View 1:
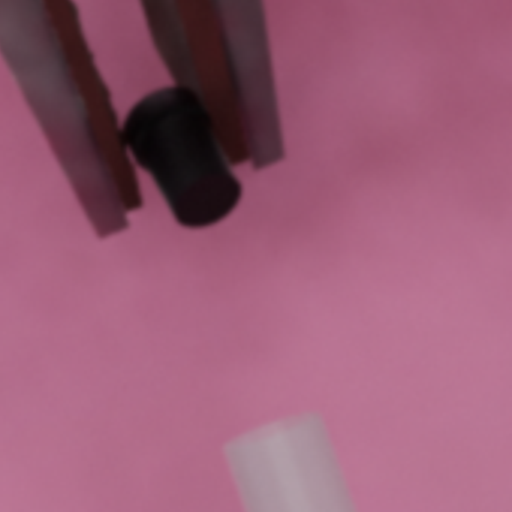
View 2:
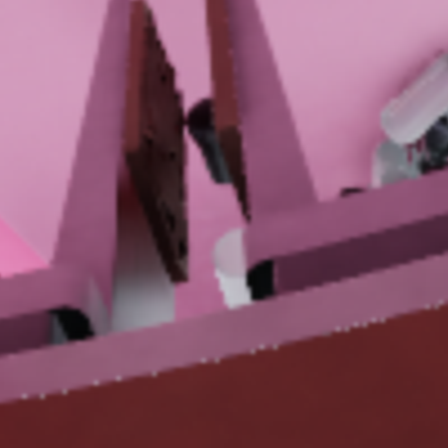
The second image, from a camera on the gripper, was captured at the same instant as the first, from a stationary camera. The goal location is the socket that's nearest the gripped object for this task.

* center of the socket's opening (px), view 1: (271, 430)
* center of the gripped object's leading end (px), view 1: (207, 201)
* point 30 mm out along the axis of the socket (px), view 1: (162, 130)
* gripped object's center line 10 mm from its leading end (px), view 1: (168, 129)
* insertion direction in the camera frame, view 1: [0.34, 0.94, -0.07]
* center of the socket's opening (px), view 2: (240, 254)
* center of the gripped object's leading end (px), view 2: (231, 170)
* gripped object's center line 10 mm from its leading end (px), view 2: (213, 119)
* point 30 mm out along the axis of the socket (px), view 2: (215, 165)
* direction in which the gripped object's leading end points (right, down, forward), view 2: [0.30, 0.84, 0.46]
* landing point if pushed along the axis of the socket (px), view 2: (249, 237)
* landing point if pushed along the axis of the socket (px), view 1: (290, 427)
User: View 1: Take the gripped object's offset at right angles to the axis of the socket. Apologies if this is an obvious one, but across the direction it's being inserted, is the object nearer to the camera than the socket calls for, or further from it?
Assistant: further
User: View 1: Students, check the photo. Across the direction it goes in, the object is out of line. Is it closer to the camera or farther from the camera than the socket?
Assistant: Farther
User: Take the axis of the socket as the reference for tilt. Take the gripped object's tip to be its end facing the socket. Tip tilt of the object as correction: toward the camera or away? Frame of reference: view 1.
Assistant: As correction, the tip should be tilted 22° away from the camera.
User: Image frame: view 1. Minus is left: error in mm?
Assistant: 1.8 mm
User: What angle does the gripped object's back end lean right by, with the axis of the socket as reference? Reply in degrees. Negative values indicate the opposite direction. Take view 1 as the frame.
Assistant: -7
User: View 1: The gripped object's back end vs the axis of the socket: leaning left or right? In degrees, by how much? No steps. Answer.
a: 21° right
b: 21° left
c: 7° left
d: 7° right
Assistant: c
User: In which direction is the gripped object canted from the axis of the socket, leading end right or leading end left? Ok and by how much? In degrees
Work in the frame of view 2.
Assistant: 4° right
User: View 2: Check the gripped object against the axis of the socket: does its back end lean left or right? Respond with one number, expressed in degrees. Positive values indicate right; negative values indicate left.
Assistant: -4
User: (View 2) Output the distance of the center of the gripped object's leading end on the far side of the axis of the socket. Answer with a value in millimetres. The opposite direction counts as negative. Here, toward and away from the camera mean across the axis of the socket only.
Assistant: 2.7
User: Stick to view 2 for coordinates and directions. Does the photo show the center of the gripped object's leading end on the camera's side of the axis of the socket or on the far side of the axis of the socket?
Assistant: far side
